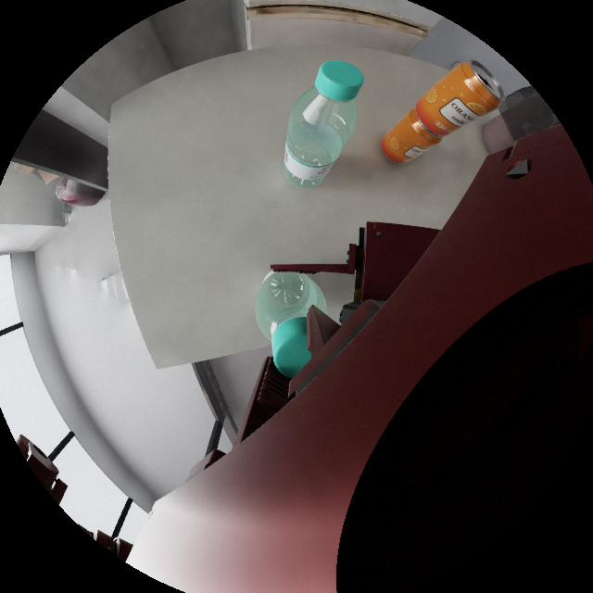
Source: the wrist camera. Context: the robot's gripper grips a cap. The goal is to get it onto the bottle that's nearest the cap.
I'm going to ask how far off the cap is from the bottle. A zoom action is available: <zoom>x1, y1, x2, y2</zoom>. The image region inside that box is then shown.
<zoom>260, 290, 360, 390</zoom>
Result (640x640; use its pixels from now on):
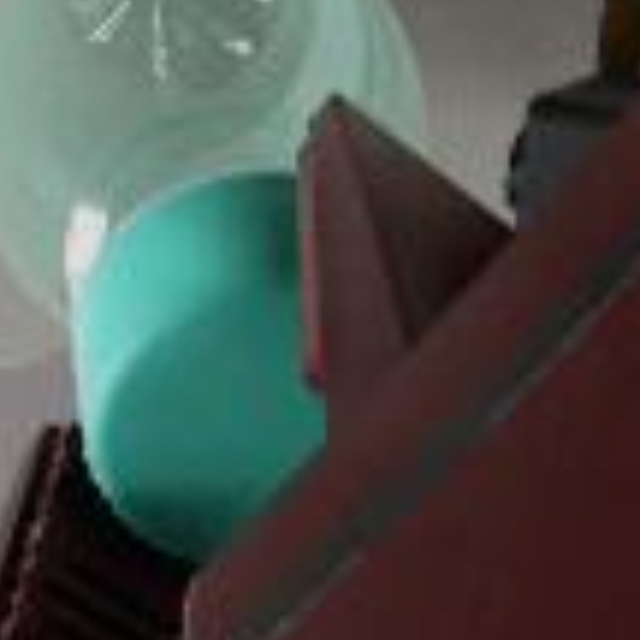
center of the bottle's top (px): (233, 263)
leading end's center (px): (251, 326)
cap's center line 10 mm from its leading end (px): (267, 388)
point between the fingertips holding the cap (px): (266, 354)
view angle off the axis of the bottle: 21 deg
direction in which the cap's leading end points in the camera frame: [-0.12, -0.37, 0.92]
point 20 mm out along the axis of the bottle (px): (256, 342)
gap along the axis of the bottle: 12 mm
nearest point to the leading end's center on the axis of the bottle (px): (246, 306)
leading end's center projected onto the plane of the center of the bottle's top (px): (239, 282)
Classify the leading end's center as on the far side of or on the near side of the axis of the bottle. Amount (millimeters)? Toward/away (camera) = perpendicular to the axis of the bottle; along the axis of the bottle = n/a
2 mm to the far side
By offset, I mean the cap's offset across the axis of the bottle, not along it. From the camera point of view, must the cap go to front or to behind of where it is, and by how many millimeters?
To front, 2 mm
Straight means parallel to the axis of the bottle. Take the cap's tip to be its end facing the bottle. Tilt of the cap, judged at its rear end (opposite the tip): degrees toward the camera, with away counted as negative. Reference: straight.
-11°
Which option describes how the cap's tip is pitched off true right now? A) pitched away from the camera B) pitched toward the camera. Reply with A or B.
B
